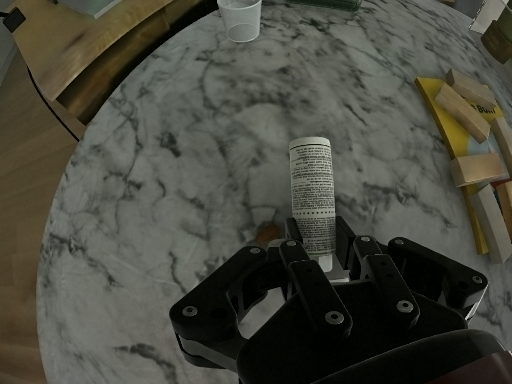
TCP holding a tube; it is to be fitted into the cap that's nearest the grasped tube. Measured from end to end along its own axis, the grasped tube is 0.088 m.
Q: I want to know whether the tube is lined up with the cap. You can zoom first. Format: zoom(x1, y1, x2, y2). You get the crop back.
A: zoom(240, 160, 390, 310)
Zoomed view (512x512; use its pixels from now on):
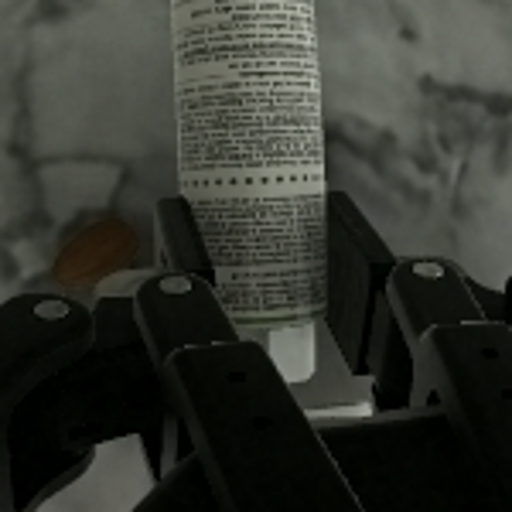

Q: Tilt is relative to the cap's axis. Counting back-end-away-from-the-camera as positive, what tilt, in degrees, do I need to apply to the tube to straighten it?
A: 13 degrees

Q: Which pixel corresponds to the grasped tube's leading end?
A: x=257, y=374

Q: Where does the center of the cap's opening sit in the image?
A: x=303, y=407

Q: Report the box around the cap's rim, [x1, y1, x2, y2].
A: [242, 401, 364, 413]

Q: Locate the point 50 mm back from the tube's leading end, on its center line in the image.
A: x=250, y=124

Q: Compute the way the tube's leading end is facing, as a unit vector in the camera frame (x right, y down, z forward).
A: [0.03, 0.99, -0.09]

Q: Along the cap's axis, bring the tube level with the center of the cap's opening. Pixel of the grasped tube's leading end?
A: x=259, y=412
